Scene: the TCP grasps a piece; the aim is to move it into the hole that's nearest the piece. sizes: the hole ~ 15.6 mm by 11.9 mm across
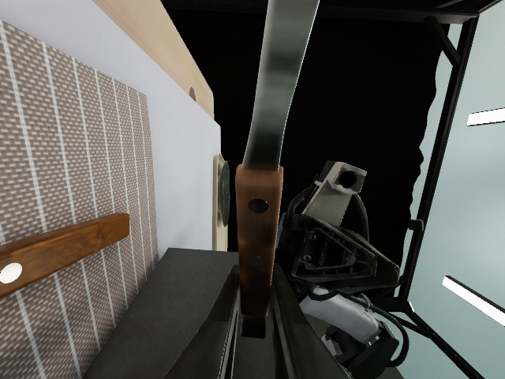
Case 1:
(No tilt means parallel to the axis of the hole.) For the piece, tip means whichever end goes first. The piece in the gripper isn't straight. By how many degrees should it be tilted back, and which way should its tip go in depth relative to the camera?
12°, tip toward the camera
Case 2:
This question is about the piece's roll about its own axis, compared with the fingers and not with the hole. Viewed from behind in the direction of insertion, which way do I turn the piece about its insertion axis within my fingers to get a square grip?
Anticlockwise
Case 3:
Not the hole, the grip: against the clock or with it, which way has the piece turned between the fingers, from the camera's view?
with
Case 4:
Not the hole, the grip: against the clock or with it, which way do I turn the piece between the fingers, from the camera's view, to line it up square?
against
